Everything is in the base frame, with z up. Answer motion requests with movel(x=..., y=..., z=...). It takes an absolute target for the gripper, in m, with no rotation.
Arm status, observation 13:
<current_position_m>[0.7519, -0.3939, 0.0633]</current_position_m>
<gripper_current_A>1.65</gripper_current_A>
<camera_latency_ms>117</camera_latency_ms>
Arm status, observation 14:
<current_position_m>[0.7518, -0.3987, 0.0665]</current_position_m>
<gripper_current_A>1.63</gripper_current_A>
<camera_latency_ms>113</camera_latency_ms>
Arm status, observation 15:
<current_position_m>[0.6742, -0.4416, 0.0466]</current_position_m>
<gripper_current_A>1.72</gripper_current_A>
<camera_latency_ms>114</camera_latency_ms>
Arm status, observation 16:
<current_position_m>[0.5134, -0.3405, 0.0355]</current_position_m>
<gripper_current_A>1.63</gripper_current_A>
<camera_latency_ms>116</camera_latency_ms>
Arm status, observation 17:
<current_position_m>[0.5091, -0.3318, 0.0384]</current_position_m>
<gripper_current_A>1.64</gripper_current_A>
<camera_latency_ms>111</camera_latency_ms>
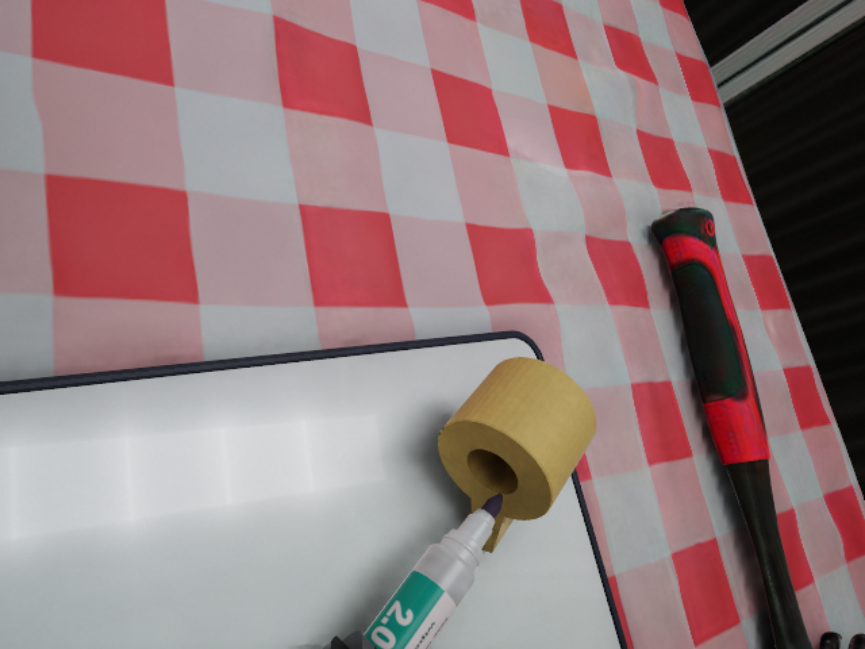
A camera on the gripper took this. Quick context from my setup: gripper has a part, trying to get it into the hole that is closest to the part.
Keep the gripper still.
movel(x=0.5091, y=-0.3318, z=0.0384)
